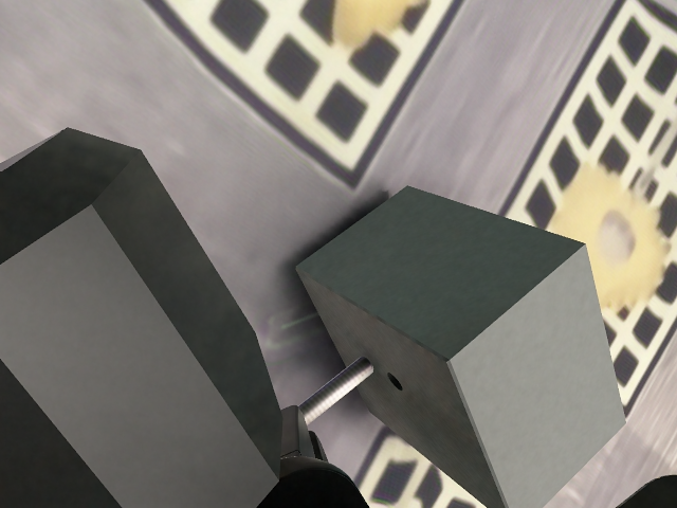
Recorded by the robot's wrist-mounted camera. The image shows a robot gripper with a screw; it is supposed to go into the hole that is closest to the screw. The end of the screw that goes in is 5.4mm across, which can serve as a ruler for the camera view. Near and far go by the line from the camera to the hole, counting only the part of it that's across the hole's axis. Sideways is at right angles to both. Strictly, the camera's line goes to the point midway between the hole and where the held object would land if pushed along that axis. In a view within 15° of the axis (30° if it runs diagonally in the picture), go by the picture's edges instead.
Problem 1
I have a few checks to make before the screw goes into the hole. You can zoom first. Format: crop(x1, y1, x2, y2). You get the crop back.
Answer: crop(250, 290, 410, 450)
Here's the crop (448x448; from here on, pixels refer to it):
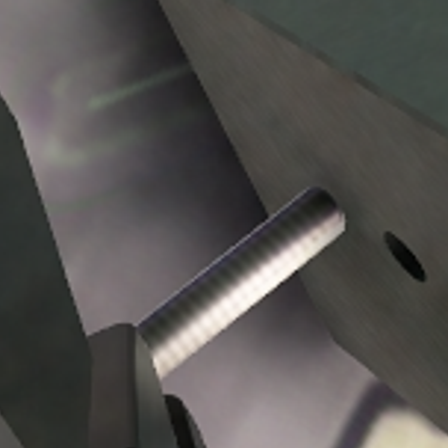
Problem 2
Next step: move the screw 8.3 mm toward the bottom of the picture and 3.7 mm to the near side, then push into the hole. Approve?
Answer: Yes. It's already straight, so go ahead.
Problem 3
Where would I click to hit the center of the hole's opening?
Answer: [404, 256]
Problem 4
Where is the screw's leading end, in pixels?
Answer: [331, 204]
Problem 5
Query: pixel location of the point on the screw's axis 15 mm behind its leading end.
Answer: [213, 299]
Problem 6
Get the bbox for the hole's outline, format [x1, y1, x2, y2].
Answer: [383, 231, 426, 282]
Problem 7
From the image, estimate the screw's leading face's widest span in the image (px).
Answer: 56
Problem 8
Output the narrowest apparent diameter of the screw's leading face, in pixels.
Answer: 14
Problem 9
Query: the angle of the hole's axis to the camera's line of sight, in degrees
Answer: 75
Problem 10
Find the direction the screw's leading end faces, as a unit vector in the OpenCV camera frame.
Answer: [0.77, -0.56, 0.30]
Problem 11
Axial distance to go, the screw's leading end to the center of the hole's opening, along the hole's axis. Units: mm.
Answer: 1.4 mm
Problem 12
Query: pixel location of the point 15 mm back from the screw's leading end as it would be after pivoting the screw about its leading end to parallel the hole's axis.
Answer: [214, 300]
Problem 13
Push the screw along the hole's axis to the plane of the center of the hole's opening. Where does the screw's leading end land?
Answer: [342, 195]
